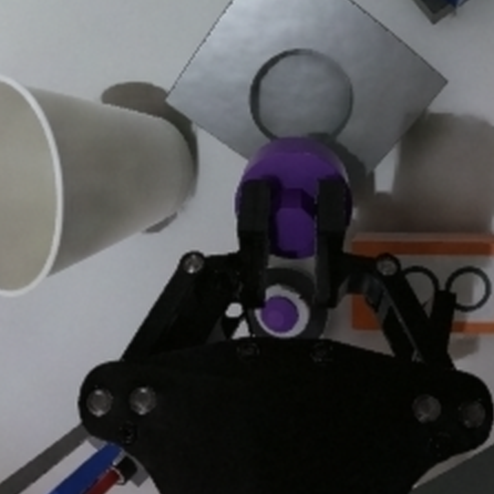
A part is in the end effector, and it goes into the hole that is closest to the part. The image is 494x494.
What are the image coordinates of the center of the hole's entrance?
[301, 100]
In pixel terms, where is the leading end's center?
[294, 187]
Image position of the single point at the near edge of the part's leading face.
[299, 136]
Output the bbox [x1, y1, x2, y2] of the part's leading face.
[241, 136, 347, 234]
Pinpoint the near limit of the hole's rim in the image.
[305, 48]
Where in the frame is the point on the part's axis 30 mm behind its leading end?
[292, 225]
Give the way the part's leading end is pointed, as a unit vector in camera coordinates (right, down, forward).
[0.01, -0.38, 0.93]
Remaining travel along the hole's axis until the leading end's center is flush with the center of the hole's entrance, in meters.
Hard to tell when looking along the axis: probably 0.012 to 0.031 m. A look from the side would help.
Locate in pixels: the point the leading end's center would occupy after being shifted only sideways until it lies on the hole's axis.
[299, 115]
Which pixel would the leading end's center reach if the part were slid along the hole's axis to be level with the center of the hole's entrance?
[296, 163]
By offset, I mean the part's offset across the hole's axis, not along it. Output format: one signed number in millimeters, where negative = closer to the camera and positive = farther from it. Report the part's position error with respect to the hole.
26
